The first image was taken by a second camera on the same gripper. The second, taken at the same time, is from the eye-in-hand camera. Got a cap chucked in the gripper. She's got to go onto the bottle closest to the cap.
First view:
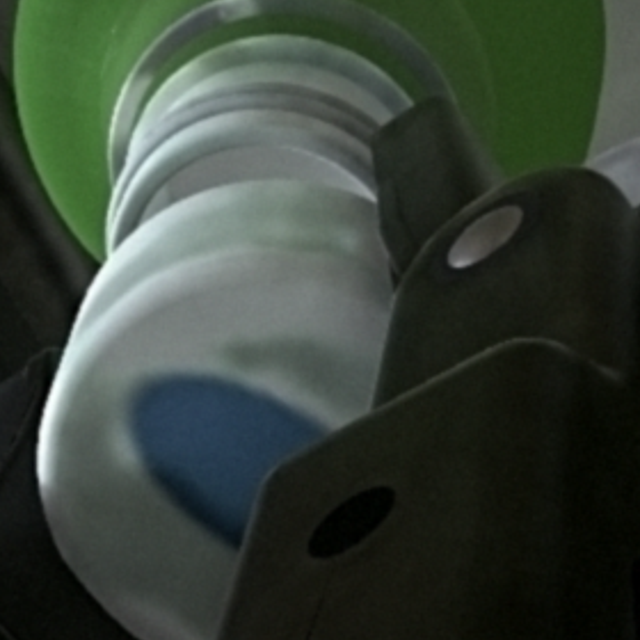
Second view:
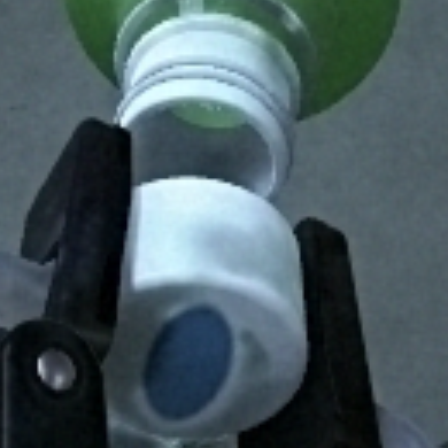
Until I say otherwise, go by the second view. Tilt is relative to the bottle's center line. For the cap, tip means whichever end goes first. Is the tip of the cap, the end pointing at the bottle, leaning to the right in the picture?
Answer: No
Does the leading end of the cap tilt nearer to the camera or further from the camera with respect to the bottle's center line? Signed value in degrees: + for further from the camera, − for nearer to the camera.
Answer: 1
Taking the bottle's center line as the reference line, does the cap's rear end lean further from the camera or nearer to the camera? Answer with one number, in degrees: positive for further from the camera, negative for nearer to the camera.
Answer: -1
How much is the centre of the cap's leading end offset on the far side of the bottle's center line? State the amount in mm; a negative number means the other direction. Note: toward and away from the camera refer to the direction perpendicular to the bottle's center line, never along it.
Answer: 2
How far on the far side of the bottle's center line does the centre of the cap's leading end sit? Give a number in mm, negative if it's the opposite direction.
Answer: 2
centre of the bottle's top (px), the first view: (265, 277)
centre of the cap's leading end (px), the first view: (279, 381)
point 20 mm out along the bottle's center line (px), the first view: (243, 393)
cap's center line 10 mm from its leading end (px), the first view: (275, 438)
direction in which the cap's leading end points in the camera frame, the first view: [-0.01, -0.39, 0.92]
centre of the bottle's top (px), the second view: (199, 166)
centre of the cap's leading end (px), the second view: (188, 262)
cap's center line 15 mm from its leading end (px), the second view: (188, 352)
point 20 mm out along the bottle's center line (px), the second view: (183, 267)
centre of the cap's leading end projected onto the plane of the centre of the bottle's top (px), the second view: (201, 179)
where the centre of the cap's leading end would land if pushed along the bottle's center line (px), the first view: (294, 286)
